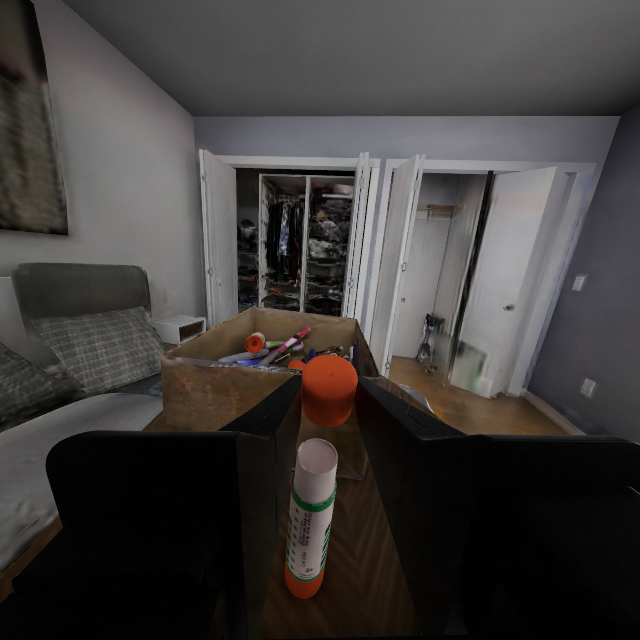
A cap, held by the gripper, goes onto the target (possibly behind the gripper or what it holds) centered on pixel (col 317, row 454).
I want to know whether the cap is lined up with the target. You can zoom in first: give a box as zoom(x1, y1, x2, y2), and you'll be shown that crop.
zoom(240, 320, 440, 520)
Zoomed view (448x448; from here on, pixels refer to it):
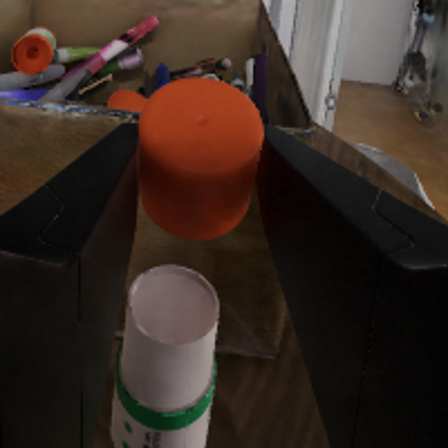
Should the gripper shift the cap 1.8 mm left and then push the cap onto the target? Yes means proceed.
No. Swing the cap's top 22° farther from the camera, pivoting on its lower end. Then make that move, and guide it straight on.
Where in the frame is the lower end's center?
[194, 185]
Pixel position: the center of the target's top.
[173, 301]
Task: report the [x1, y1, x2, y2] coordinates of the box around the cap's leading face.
[138, 138, 250, 240]
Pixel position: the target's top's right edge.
[219, 308]
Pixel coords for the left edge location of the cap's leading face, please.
[139, 177]
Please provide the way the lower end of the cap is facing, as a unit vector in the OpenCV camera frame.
[-0.04, 0.80, 0.60]
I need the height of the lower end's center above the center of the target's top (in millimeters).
33.4 mm
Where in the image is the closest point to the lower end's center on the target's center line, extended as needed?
[186, 184]
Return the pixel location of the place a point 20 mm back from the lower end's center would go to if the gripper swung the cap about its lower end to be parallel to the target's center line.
[204, 106]
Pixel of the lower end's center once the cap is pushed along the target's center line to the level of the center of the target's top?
[180, 301]
